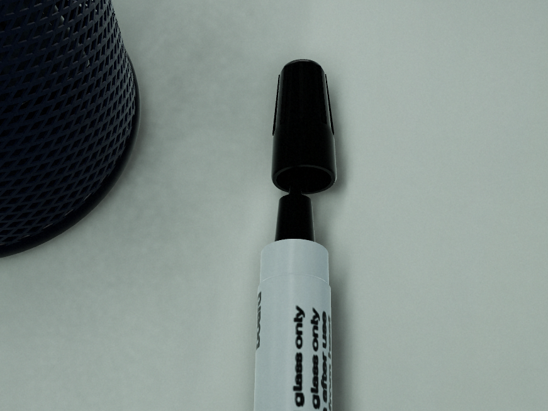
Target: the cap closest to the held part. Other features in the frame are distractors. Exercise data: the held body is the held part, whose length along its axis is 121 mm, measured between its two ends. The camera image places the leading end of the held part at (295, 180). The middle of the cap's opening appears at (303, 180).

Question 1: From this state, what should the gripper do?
Swing the held part's tail end 4° away from the viewer, pivoting on its leading end. Shift the held part 2.0 mm to the right and 2.4 mm away from the viewer. Then push it straight in.
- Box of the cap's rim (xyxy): [276, 166, 331, 192]
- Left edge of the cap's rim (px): (276, 180)
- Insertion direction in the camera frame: [0.00, -0.91, 0.40]
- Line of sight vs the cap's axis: 62°
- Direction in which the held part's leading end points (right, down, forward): [0.02, -0.89, 0.46]
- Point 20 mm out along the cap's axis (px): (304, 254)
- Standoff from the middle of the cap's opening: 1.5 mm
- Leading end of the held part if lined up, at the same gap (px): (303, 185)
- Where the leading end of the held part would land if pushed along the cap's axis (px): (295, 175)
